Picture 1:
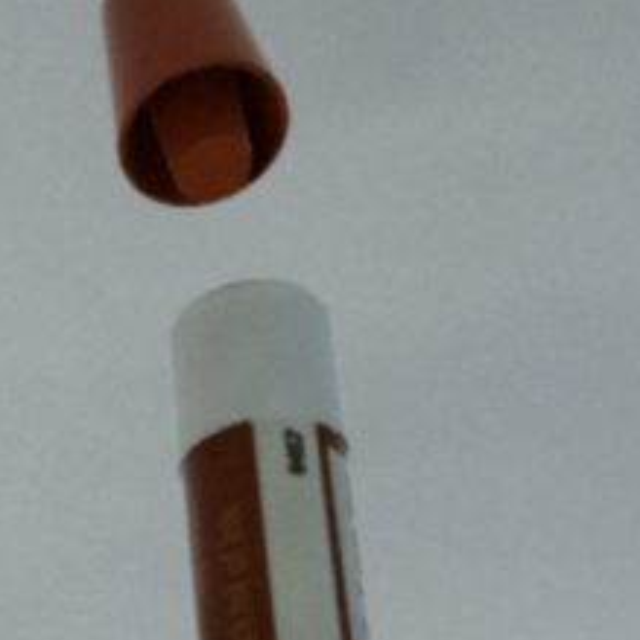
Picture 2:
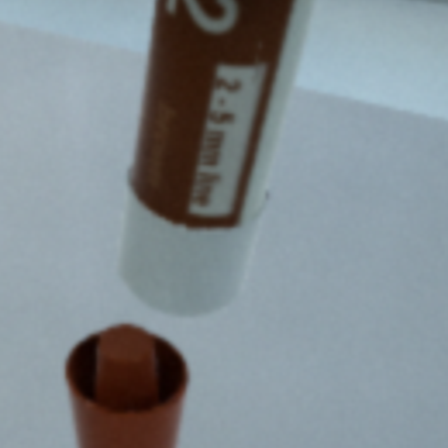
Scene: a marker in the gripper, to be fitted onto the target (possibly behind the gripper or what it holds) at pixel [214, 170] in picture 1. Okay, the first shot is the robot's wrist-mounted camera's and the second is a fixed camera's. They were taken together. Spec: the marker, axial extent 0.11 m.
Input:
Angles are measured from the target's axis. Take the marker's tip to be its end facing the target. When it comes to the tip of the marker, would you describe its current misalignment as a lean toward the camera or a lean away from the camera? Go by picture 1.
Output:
Toward
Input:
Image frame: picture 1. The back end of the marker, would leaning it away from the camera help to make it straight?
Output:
No
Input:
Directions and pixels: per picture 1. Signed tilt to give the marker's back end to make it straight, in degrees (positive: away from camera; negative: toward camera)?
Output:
-8°
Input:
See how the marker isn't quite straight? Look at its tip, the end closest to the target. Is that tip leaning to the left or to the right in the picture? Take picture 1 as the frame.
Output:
Right
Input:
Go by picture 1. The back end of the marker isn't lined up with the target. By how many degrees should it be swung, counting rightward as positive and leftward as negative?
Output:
+9°
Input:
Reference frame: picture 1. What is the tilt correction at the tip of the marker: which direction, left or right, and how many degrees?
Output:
Left, 9°
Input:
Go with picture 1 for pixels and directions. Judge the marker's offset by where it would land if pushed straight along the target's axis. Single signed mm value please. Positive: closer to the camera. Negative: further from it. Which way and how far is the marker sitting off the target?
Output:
-8
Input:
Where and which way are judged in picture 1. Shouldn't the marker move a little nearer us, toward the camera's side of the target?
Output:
Yes
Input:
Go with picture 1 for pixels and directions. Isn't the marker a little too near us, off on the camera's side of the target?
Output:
No
